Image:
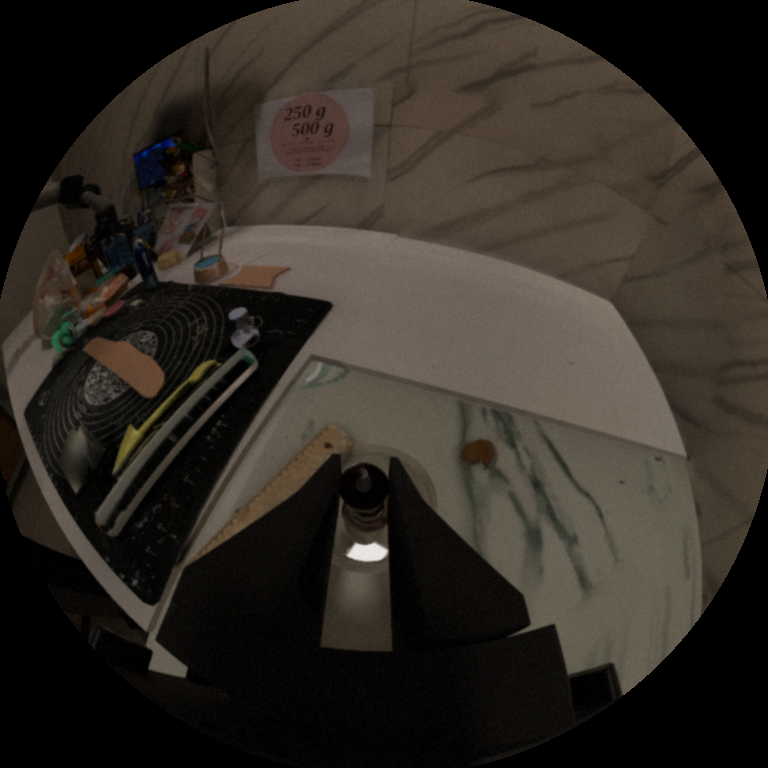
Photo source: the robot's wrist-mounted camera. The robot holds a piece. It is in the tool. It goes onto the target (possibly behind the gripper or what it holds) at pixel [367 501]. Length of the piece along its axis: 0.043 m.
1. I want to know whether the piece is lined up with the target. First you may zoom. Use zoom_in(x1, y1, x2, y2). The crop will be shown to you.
zoom_in(280, 400, 440, 560)
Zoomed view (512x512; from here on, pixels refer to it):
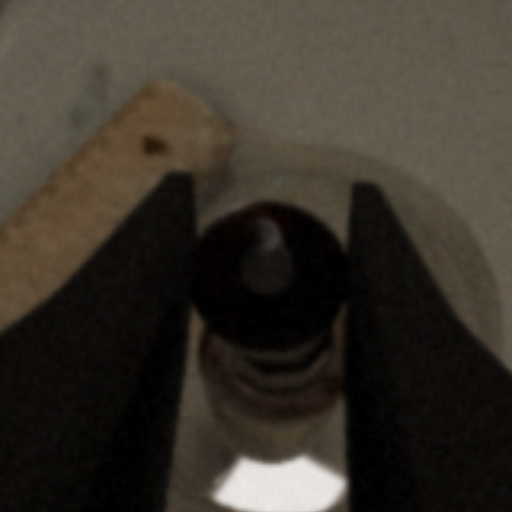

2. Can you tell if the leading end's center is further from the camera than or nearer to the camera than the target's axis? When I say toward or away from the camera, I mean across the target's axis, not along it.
further

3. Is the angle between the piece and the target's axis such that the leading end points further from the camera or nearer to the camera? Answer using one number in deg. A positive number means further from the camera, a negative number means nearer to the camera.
11

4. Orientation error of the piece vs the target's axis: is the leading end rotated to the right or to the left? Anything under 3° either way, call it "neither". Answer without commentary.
neither

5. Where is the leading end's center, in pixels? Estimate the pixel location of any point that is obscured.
[270, 289]

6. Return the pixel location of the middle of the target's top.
[281, 324]

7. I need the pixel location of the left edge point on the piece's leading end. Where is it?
[198, 284]

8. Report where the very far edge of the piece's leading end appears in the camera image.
[273, 220]

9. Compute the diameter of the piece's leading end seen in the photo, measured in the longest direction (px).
145

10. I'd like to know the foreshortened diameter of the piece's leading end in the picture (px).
138

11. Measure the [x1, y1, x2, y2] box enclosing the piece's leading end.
[198, 220, 342, 358]

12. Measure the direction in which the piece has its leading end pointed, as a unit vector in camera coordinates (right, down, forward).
[-0.05, 0.50, 0.87]

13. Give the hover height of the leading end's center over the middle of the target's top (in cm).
0.41

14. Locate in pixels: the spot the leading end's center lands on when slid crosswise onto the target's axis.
[281, 316]

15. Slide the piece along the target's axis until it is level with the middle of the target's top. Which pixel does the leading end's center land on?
[269, 297]
